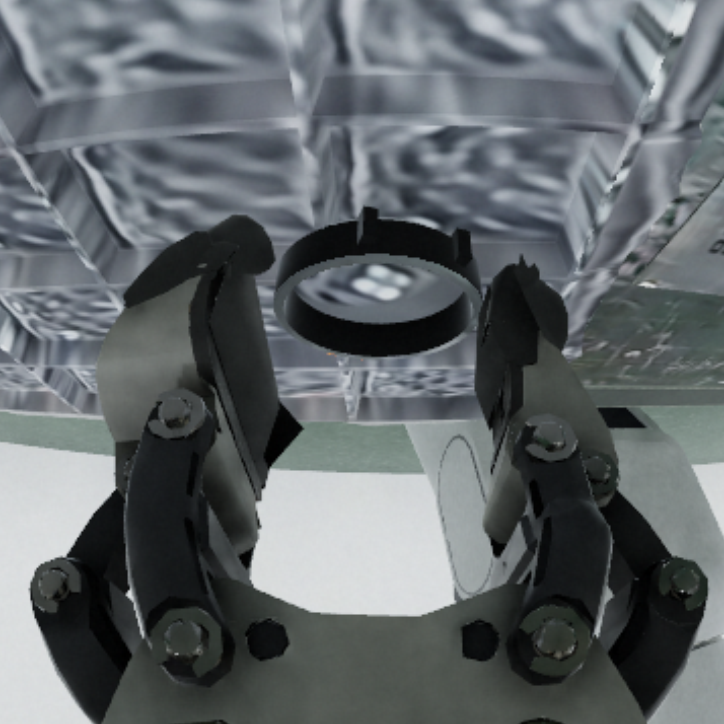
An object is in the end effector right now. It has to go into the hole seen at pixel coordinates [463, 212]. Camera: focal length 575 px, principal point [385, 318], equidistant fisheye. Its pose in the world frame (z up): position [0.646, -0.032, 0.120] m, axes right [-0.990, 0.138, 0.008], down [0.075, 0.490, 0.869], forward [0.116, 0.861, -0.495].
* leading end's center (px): [378, 271]
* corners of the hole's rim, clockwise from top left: [312, 126], [628, 134], [567, 277], [333, 278]
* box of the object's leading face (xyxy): [285, 212, 472, 317]
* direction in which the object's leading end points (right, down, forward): [0.01, -0.88, 0.48]
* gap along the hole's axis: 0.0122 m
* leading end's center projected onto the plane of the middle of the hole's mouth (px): [378, 231]
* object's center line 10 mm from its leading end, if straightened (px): [378, 308]

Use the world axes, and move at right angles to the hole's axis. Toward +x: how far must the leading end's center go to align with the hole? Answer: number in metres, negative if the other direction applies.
-0.0211

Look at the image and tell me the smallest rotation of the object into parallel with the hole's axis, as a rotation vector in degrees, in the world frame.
[1, -1, 0]

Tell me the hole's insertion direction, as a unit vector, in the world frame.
[0.00, 0.00, -1.00]

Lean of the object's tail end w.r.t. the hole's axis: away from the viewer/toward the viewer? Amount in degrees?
away, 1°

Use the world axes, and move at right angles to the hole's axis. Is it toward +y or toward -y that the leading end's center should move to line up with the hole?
-y

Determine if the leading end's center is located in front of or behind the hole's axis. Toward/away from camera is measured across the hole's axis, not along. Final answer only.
behind

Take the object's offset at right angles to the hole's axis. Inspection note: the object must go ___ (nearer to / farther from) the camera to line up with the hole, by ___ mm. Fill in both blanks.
Nearer to, 5.3 mm
